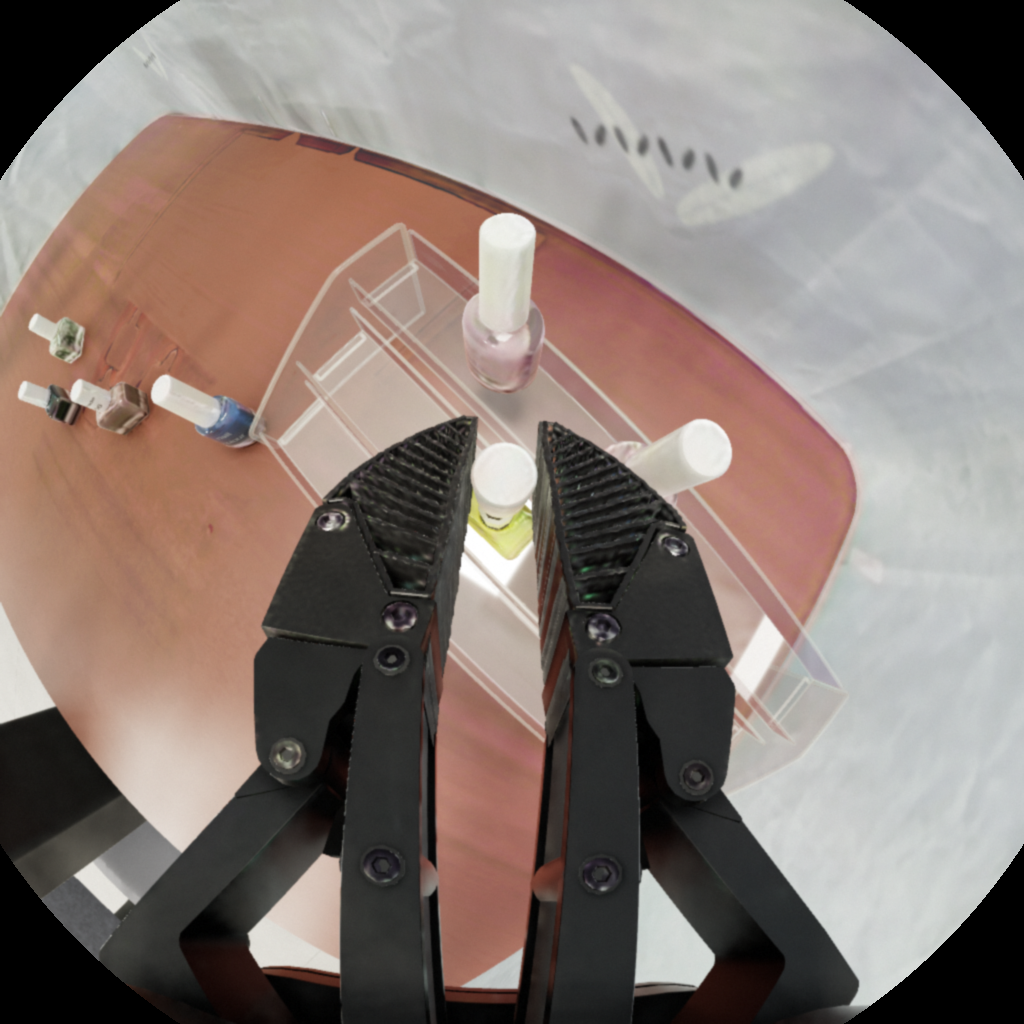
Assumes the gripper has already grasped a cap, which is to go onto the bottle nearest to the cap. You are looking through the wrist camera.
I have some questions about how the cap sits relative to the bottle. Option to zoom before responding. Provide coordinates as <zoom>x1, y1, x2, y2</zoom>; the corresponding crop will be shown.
<zoom>450, 450, 550, 550</zoom>
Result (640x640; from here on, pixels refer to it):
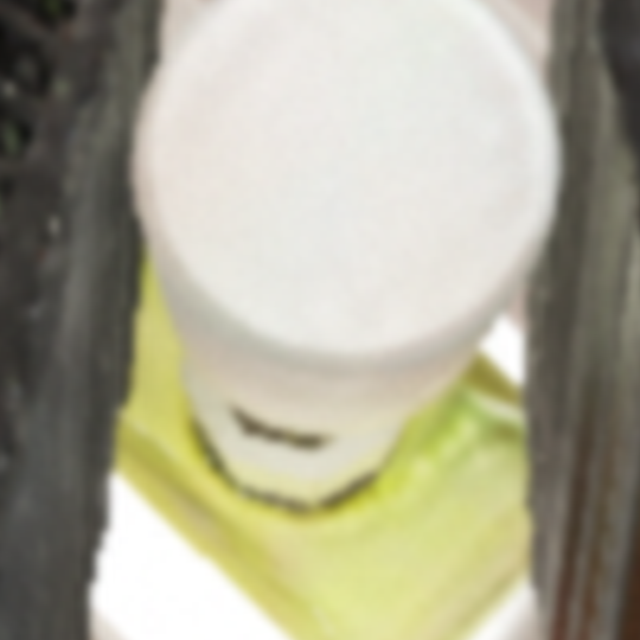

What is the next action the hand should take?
Move the cap 0.14 cm to the left and 0.38 cm toward the bottom of the picture. Then slide it straight on.

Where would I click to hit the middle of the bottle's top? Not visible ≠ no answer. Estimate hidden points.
(300, 358)

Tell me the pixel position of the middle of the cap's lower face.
(330, 266)

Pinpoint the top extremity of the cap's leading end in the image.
(331, 98)

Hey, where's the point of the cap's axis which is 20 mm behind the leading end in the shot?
(341, 198)

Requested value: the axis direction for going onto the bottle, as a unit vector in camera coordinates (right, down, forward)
[-0.04, 0.08, 1.00]

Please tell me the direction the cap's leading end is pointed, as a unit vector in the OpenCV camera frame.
[-0.05, 0.09, 1.00]

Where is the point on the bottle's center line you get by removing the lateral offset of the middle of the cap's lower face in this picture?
(301, 345)

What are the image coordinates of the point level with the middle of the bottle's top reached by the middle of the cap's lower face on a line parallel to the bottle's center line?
(329, 282)
